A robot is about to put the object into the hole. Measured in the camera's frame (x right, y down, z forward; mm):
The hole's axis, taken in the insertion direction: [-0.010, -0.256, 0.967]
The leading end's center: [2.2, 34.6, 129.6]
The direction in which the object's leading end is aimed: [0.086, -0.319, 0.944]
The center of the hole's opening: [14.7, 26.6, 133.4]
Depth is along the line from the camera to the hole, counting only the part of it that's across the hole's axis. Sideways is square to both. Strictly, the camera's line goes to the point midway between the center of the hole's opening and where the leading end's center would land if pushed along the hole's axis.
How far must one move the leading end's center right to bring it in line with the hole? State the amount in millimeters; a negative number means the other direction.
+13
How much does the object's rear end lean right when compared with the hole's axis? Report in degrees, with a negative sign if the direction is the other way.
-6
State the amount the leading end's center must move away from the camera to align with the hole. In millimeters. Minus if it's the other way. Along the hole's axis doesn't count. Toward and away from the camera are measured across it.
-5
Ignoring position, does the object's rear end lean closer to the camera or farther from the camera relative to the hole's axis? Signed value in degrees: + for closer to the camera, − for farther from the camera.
-3
